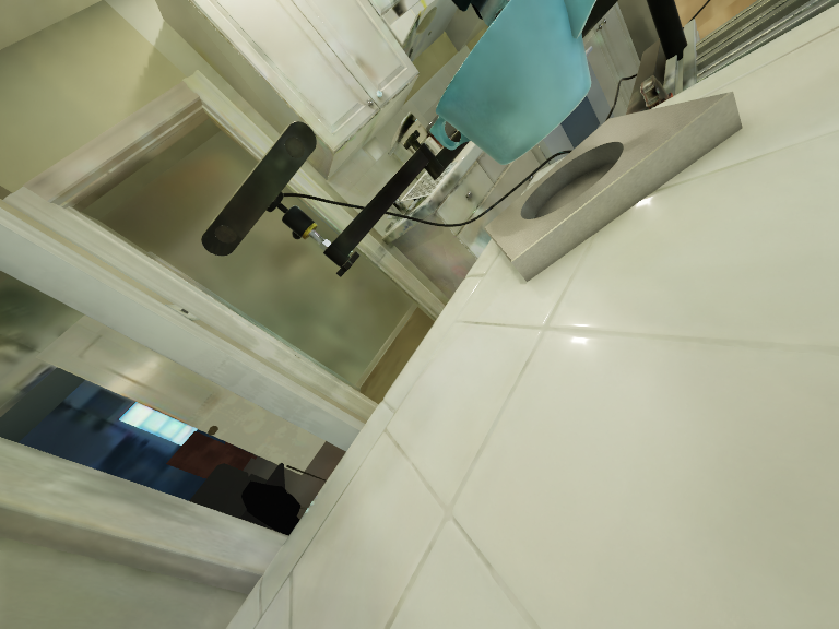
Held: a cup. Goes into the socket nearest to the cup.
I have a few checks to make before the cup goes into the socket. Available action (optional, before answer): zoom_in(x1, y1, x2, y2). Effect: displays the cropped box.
zoom_in(460, 0, 760, 300)
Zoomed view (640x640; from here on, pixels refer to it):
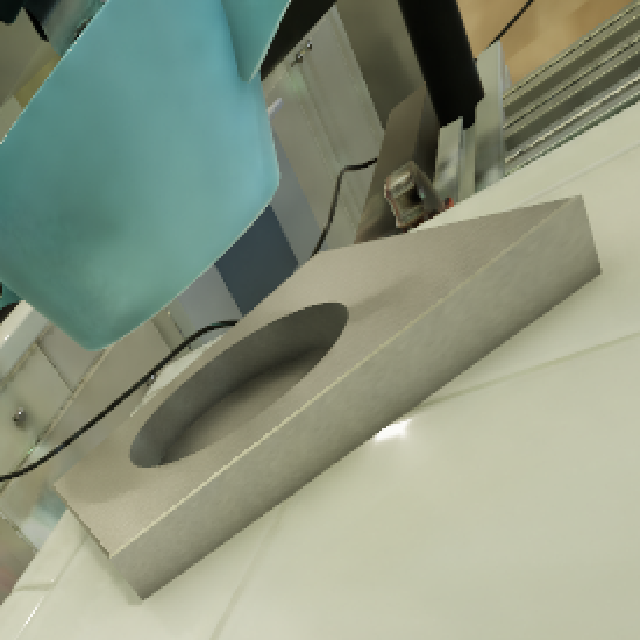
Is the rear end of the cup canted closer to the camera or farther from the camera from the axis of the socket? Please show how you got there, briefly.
If it were straight, the cup would be seen about 79° from end-on
It's seen about 81° from end-on
Its rear end leans 81 - 79 = 2° farther from the camera, so its leading end points closer to the camera
=> Farther
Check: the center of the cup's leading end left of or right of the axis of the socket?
Right
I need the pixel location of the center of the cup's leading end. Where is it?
[174, 277]
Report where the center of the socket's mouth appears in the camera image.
[224, 389]
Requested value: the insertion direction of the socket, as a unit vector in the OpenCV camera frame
[0.70, 0.62, 0.36]
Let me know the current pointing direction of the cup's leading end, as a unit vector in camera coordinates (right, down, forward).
[0.69, 0.64, 0.34]
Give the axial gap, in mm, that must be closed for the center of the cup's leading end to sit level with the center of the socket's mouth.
44.0 mm
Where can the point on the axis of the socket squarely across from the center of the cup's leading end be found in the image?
[164, 288]
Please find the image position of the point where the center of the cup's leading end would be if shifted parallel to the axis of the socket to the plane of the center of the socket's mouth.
[234, 379]
